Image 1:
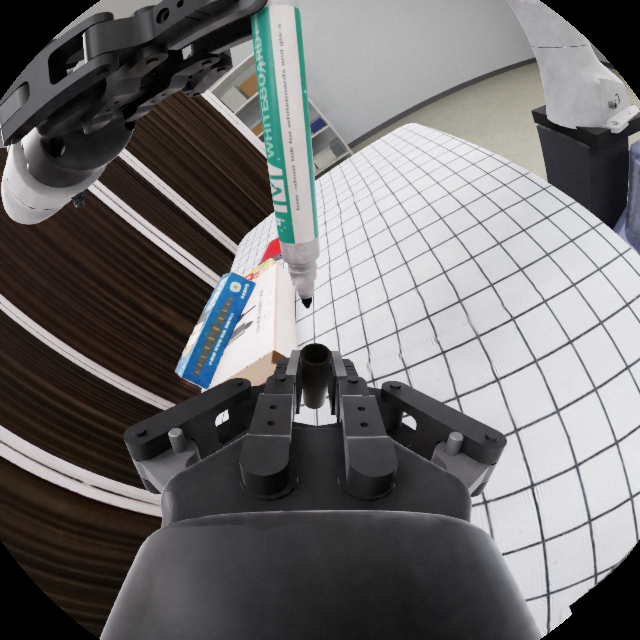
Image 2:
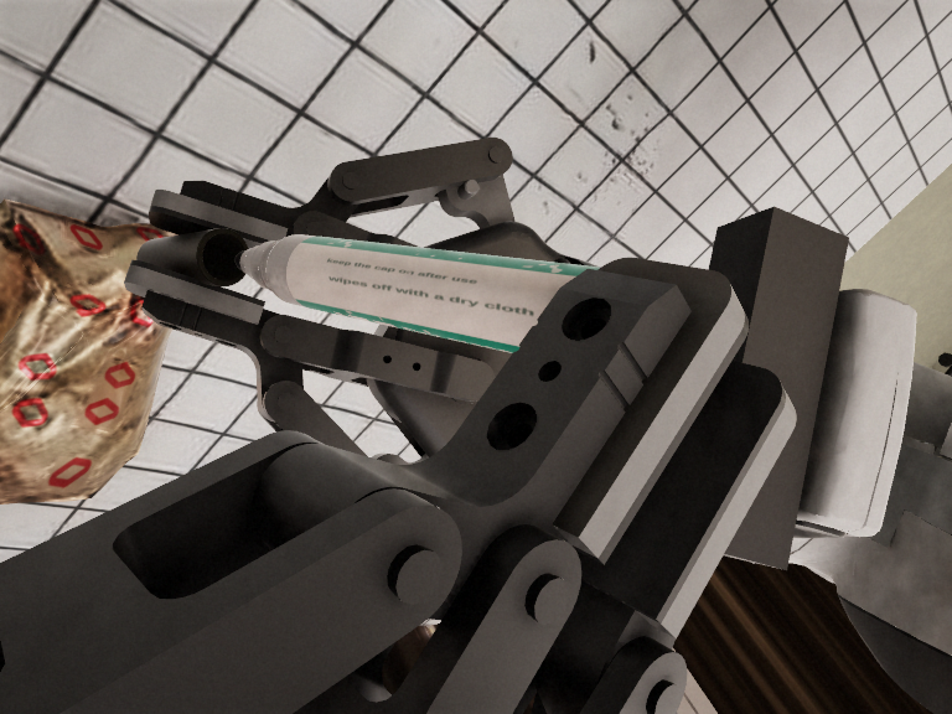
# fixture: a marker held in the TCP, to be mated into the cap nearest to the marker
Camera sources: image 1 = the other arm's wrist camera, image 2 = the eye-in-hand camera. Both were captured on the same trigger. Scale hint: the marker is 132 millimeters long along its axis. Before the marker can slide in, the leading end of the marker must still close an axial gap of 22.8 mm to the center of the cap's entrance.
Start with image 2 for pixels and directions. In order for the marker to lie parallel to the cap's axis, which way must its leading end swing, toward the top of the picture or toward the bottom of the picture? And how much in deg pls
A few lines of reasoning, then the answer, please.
Leading end at (236, 259)
50 mm back along its center line: (352, 278)
If it were straight, that would be at (355, 253)
The difference has a component of 25.5 px toward the bottom of the picture
At about 4.85 px/mm, that's 25.5 / 4.85 = 5.3 mm
Its tail end leans asin(5.3 / 50) = 6° that way, so its leading end points toward the top of the picture
So: 6° down

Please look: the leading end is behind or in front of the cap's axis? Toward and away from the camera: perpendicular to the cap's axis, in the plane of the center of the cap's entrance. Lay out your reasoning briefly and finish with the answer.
Image 2: leading end at (236, 259), cap at (225, 257)
Image 1: leading end at (307, 308), cap at (315, 353)
Let g be the gap along the axis, d the offset away from image 2's camera, and s the offset downward in image 2
s ≈ 0.7 mm
In image 2 it looks 2.7 mm out along the axis: 0.47 g + 0.88 d = 2.7
In image 1 it looks 21.2 mm out along the axis: 0.68 g - 0.66 d - 0.32 s = 21.2
Solving: g = 22.7 mm, d = -9.1 mm
So: in front

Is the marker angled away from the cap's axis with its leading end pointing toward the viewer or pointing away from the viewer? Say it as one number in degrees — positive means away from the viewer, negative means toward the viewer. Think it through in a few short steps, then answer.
If it were straight, the marker would be seen about 29° from end-on
It's seen about 28° from end-on
Its tail end leans 29 - 28 = 1° toward the viewer, so its leading end points away from the viewer
So: 1
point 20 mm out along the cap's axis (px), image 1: (316, 323)
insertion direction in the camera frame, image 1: [-0.04, 0.76, 0.64]
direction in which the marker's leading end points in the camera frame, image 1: [0.07, 0.75, 0.66]
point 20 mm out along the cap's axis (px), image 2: (262, 255)
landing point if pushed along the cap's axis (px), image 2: (194, 261)
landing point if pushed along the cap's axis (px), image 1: (307, 342)

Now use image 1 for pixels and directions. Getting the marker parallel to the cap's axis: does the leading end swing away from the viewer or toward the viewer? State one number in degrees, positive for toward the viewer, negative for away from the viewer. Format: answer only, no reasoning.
1

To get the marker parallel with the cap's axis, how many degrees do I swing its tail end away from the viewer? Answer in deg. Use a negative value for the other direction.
1
